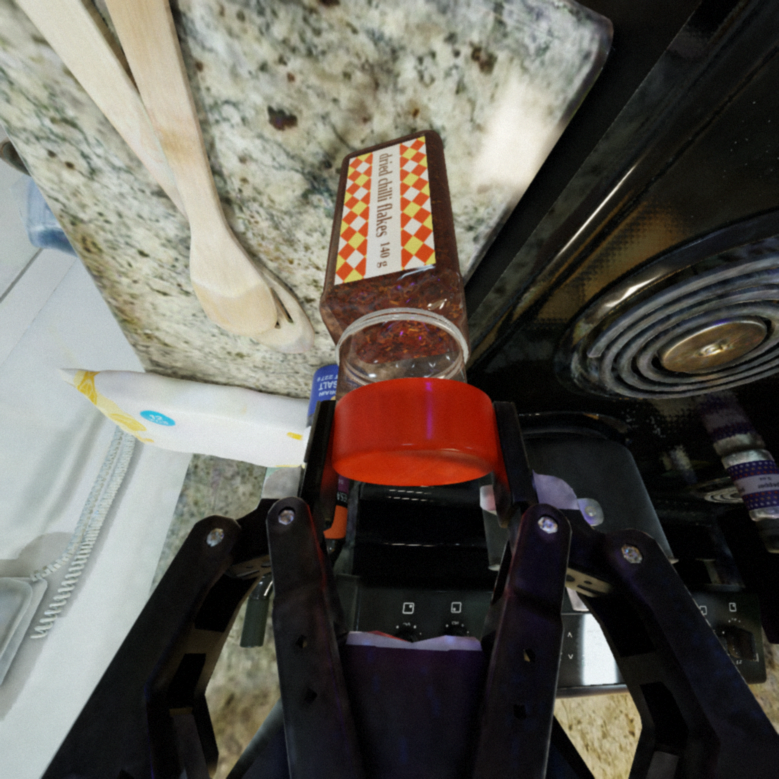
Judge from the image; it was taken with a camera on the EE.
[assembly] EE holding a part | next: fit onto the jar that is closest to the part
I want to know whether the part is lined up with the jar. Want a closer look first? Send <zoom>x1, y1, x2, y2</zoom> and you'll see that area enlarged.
<zoom>270, 260, 570, 560</zoom>
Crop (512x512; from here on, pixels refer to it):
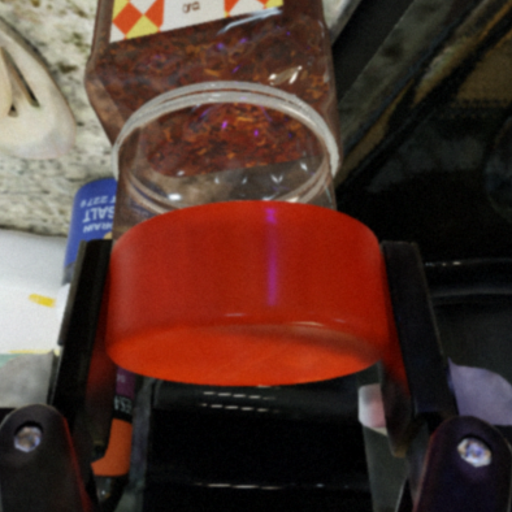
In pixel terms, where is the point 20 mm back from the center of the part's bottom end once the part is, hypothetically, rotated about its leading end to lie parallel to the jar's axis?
[245, 349]
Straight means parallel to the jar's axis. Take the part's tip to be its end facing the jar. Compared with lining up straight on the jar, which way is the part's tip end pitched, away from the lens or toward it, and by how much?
Toward the lens, 4°
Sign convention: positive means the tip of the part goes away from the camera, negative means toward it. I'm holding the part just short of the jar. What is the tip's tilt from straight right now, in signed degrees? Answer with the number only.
-4
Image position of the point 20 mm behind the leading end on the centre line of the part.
[244, 351]
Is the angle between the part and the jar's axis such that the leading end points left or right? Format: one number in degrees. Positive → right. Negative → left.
0
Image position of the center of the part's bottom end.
[243, 259]
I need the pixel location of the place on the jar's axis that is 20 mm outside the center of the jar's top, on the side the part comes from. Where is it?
[225, 332]
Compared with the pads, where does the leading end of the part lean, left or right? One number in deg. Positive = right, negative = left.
-1
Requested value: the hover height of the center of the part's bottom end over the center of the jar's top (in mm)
4.4 mm
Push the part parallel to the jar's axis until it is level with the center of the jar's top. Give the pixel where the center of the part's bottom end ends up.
[242, 241]
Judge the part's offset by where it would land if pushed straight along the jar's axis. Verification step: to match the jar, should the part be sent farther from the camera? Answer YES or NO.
YES
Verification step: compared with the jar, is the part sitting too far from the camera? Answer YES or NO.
NO
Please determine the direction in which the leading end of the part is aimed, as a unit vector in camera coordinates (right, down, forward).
[0.01, -0.90, 0.44]
